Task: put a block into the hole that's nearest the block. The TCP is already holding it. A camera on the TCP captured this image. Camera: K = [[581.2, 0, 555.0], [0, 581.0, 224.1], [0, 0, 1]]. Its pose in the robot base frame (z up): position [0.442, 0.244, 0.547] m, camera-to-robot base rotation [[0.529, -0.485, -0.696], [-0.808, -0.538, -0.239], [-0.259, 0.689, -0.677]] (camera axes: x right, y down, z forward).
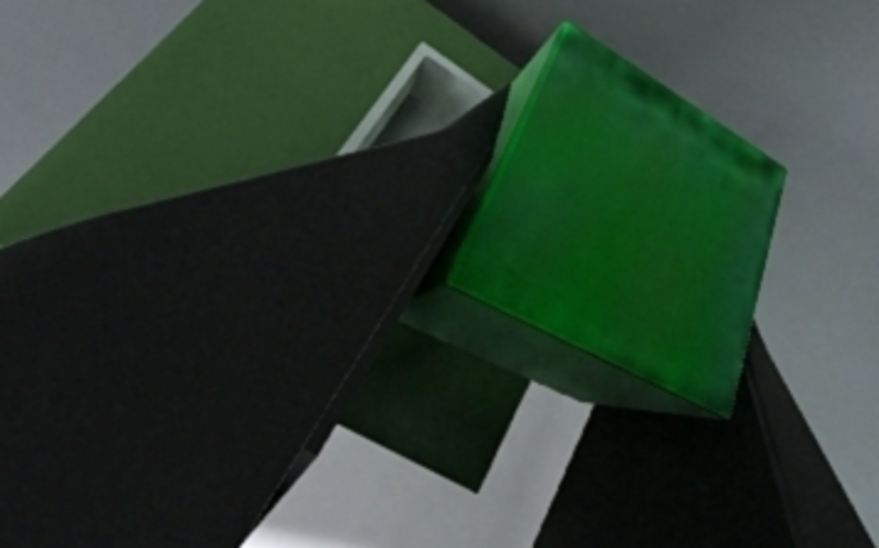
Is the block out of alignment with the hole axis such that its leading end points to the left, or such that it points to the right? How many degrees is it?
Left, 0.5°
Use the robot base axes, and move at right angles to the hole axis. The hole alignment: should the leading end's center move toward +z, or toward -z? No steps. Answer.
-z
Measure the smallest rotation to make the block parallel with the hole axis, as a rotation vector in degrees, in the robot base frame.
[0, 1, 1]
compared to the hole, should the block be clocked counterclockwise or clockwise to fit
clockwise
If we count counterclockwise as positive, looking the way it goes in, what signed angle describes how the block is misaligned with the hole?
5.6°
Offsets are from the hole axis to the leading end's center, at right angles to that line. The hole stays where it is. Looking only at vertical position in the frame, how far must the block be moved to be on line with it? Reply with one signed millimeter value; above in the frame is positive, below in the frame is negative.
+14.6 mm
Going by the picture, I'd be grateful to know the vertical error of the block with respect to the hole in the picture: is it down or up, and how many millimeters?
Down, 14.6 mm
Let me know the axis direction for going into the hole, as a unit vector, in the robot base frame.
[-0.95, 0.00, -0.32]
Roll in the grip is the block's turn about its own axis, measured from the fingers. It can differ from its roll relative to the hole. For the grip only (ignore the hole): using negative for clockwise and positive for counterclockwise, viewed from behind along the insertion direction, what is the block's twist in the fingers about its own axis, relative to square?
5.7°
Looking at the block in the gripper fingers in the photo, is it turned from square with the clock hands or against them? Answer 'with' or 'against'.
against
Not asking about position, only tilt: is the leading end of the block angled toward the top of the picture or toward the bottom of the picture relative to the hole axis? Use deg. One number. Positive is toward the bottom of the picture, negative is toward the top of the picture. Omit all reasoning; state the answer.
-1.3
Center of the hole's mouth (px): (466, 187)
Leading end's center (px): (526, 264)
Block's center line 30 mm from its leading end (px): (609, 231)
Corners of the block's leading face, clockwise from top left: (472, 128), (641, 225), (582, 403), (381, 314)
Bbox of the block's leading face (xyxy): [381, 128, 641, 403]
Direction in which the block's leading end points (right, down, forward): [-0.43, 0.21, 0.88]
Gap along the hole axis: 4.2 mm
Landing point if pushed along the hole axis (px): (518, 268)
